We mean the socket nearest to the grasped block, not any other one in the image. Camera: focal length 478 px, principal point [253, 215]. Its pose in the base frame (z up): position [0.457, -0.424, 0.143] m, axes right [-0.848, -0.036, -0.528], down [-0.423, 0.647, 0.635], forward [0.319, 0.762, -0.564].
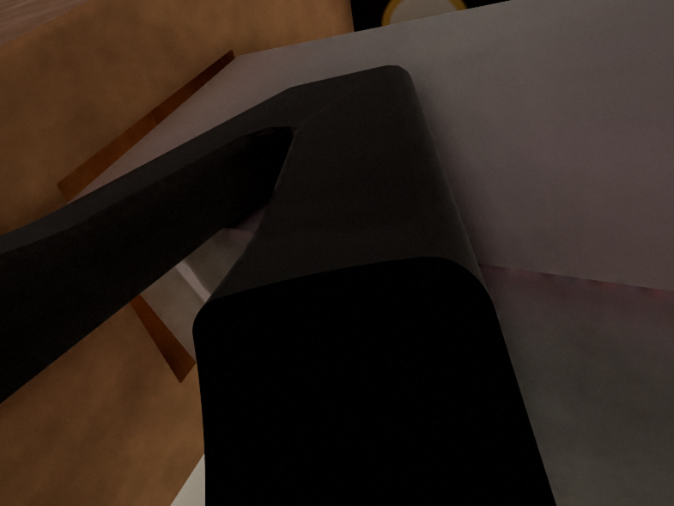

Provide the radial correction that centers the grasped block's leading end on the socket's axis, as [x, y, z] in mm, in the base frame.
[0.1, -0.4, -0.3]

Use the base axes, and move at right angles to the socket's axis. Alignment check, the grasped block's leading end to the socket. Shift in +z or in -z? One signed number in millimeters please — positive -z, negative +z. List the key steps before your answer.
Move down in the image ≈ -0.5 mm, along [-0.22, 0.61, 0.76]
Move away from the camera ≈ -0.2 mm, along [-0.26, 0.72, -0.65]
z: -0.5 × 0.76 + -0.2 × -0.65 = -0.2 mm
So: 0.2

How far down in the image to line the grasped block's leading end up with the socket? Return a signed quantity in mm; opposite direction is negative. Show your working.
Leading end at [233, 230], socket at [205, 221]
Gap along the axis ≈ 7.0 mm
Pushed straight in, it lands at [205, 223]
Its miss has a component of 2.4 px down in the image
Scale that way ≈ 5.13 px/mm
Offset = 2.4 / 5.13 = 0.5 mm
So: -0.5

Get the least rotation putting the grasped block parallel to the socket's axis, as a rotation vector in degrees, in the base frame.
[1, -3, -12]

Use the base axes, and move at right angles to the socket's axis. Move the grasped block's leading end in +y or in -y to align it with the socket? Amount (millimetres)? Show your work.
Move down in the image ≈ -0.5 mm, along [-0.22, 0.61, 0.76]
Move away from the camera ≈ -0.2 mm, along [-0.26, 0.72, -0.65]
y: -0.5 × 0.61 + -0.2 × 0.72 = -0.4 mm
So: -y, 0.4 mm

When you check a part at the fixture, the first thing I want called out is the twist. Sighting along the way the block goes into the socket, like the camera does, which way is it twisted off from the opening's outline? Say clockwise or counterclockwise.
counterclockwise

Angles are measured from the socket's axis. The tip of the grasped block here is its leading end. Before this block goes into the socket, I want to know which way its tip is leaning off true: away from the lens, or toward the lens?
Away from the lens

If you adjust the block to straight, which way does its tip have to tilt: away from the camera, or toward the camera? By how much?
Toward the camera, 11 degrees

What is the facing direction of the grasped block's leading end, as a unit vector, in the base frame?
[0.85, 0.53, -0.05]

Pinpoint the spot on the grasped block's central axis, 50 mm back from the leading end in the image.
[534, 260]

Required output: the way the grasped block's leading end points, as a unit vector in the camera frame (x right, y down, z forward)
[-0.71, -0.05, 0.70]
